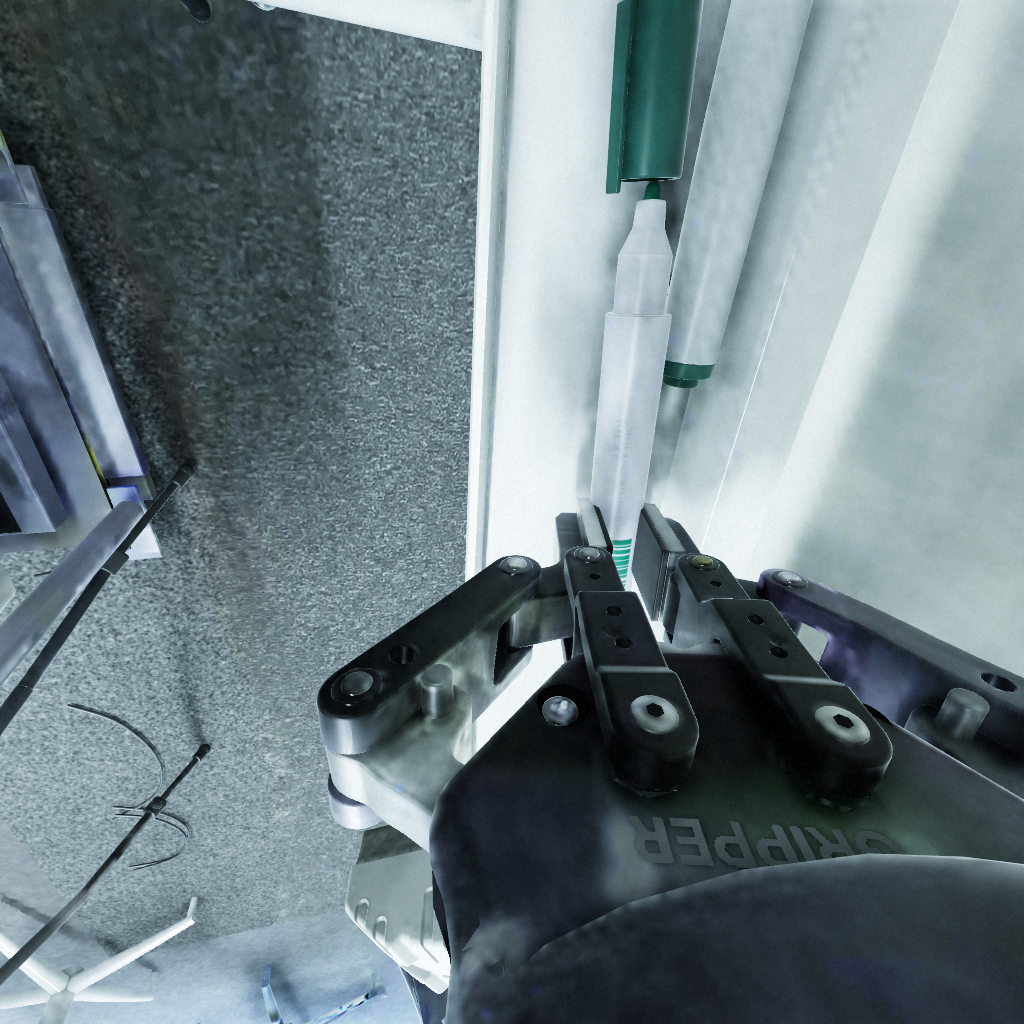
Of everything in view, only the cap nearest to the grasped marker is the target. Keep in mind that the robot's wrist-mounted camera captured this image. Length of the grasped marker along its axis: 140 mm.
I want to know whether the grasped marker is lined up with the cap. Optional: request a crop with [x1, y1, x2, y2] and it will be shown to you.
[560, 120, 750, 310]
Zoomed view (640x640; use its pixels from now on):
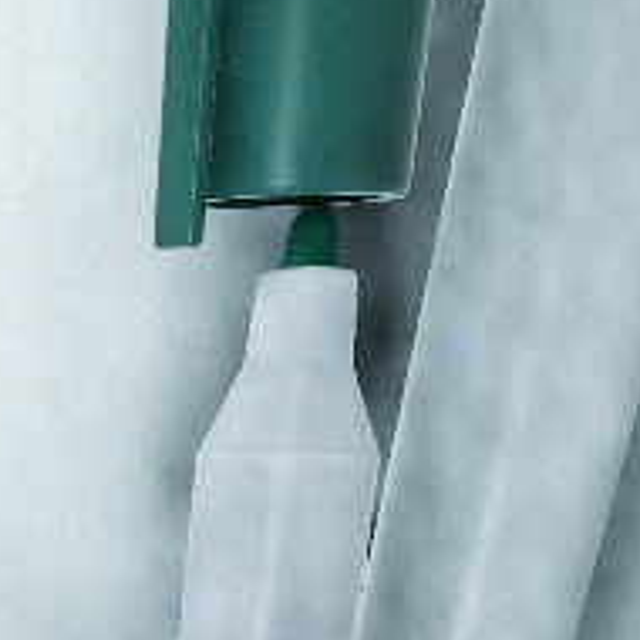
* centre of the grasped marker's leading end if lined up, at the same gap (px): (286, 213)
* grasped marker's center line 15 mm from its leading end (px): (288, 441)
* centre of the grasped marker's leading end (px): (315, 208)
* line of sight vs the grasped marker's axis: 82°
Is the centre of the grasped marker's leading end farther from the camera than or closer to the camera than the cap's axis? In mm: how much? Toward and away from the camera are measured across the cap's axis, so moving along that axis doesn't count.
Unclear from this view: somewhere between 10.0 mm closer and 8.0 mm farther. I'd look again from closer, or from another side.
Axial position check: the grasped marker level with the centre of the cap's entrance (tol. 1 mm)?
yes
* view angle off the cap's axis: 87°
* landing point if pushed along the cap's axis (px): (317, 195)
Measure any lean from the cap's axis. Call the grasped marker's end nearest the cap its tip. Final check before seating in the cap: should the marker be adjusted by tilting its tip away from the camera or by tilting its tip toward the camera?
It should be adjusted by tilting its tip 5° toward the camera.
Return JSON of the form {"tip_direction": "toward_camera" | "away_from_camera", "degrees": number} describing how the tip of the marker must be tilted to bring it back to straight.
{"tip_direction": "toward_camera", "degrees": 5}
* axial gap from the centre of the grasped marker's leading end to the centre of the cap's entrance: 0.8 mm
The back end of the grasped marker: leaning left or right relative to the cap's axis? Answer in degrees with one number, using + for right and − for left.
-1
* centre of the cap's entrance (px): (287, 201)
